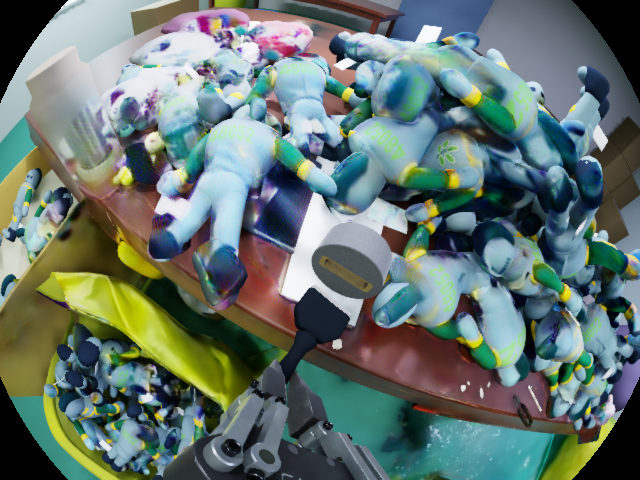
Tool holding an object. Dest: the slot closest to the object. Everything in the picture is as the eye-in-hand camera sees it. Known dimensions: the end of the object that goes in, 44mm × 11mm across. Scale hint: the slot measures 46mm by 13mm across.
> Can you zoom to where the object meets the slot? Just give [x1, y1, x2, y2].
[200, 210, 400, 410]
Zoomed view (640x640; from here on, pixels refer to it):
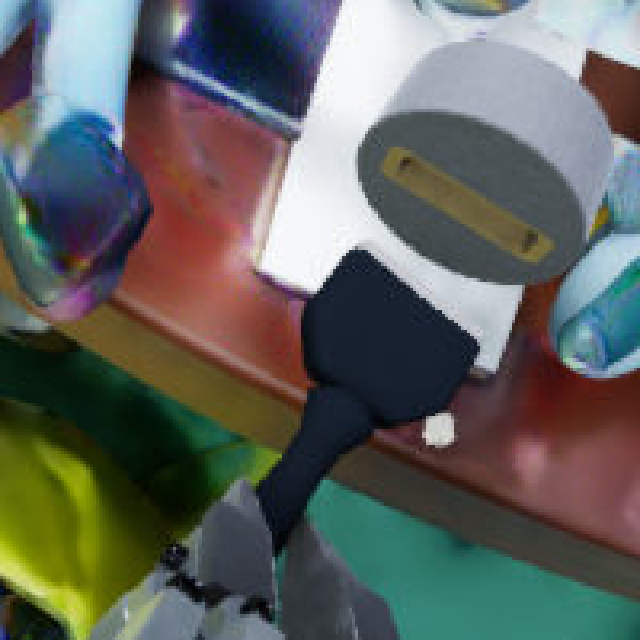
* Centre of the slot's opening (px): [466, 206]
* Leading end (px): [420, 290]
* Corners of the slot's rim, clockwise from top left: [406, 153], [541, 236], [522, 256], [392, 176]
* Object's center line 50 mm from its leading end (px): [320, 439]
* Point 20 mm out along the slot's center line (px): [439, 257]
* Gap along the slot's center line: 32.1 mm
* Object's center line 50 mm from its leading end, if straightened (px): [333, 446]
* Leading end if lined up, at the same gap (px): [421, 290]
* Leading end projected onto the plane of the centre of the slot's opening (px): [465, 206]
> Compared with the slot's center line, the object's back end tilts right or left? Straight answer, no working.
Left
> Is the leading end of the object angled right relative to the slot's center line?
Yes
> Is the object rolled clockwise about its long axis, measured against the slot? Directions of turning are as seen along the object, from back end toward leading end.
Yes
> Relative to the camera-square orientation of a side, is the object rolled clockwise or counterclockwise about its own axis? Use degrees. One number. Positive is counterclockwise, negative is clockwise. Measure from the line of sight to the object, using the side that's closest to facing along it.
-12
